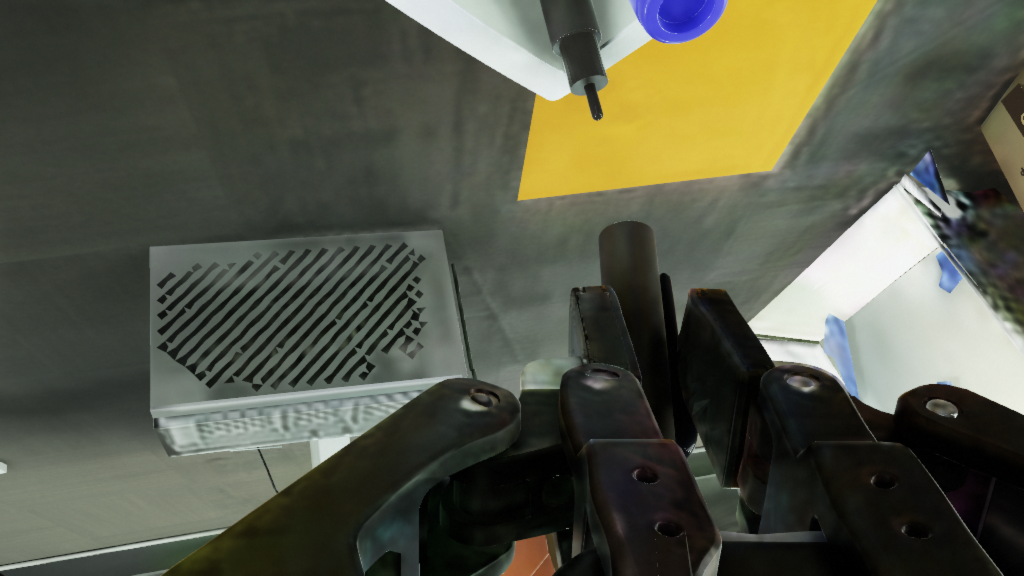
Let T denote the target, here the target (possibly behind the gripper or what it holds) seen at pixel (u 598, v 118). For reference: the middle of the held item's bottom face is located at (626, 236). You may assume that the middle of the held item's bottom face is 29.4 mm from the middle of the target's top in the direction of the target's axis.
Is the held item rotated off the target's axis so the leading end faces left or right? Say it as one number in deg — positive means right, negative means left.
8.3

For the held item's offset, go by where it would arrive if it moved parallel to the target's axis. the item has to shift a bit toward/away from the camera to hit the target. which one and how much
toward, 3.8 mm

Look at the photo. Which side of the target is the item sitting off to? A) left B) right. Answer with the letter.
A

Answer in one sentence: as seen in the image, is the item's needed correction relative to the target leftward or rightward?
Its needed correction is rightward.

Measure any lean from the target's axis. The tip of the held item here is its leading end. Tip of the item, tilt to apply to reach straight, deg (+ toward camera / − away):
9.1°

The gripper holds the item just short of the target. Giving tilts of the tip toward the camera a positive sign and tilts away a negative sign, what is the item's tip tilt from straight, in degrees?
-9.1°

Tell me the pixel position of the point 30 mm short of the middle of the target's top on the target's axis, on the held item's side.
(629, 230)

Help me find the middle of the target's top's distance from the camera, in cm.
20.2 cm

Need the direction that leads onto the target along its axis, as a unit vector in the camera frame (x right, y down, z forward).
[-0.18, -0.89, 0.43]

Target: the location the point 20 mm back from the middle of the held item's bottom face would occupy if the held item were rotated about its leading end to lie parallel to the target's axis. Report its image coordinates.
(649, 318)
